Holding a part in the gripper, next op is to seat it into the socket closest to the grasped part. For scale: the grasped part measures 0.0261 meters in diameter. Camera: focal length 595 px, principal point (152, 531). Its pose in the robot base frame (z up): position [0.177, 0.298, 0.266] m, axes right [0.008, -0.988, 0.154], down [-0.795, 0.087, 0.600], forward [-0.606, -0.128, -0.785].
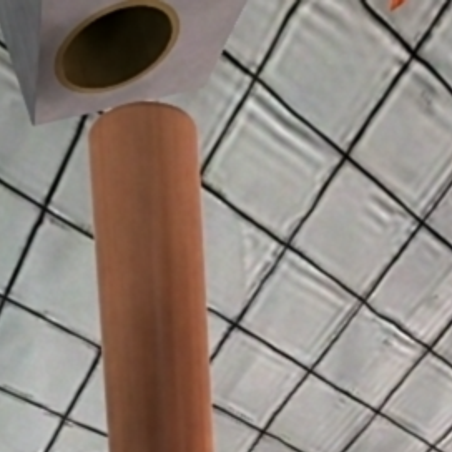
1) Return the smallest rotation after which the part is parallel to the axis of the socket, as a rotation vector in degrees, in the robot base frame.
[8, -3, 13]
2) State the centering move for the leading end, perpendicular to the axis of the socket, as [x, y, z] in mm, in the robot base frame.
[-1.6, -0.9, -3.3]
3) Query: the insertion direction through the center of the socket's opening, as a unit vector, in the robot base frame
[0.84, 0.25, -0.48]
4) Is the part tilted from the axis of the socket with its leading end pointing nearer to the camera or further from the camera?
further
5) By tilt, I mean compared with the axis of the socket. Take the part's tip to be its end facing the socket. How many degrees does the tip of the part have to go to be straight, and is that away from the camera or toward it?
6.7°, toward the camera
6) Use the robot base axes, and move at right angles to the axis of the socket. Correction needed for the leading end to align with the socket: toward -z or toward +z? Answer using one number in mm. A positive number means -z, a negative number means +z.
3.3
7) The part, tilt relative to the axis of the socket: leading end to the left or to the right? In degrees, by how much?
right, 13.8 degrees
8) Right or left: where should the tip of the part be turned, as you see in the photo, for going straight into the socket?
left
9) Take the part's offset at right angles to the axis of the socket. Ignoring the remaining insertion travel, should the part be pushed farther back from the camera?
Yes.
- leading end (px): (142, 132)
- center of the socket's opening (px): (117, 50)
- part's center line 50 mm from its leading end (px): (155, 349)
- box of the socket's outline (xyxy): [61, 5, 172, 88]
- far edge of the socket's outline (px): (126, 81)
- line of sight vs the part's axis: 61.5 degrees
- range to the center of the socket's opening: 18.1 cm
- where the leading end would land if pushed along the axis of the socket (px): (114, 40)
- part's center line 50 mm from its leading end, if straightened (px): (204, 342)
